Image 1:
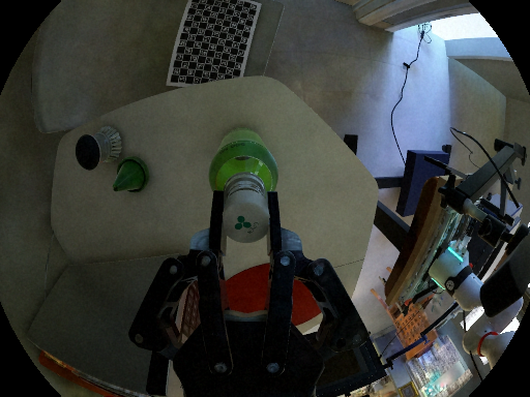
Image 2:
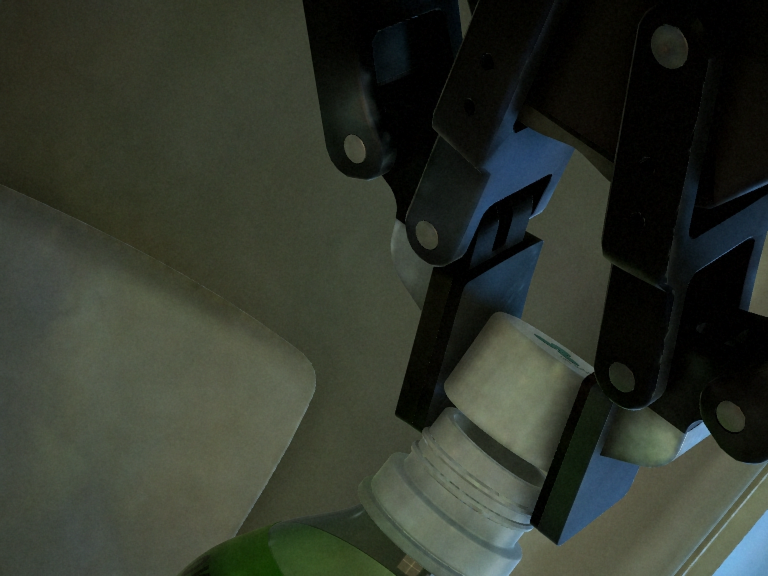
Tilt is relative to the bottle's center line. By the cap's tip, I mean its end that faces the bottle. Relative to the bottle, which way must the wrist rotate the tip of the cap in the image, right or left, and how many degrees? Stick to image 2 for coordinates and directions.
Left, 3 degrees
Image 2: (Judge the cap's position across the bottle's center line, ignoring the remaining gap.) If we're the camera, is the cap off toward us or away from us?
toward us
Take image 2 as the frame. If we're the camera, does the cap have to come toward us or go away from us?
away from us
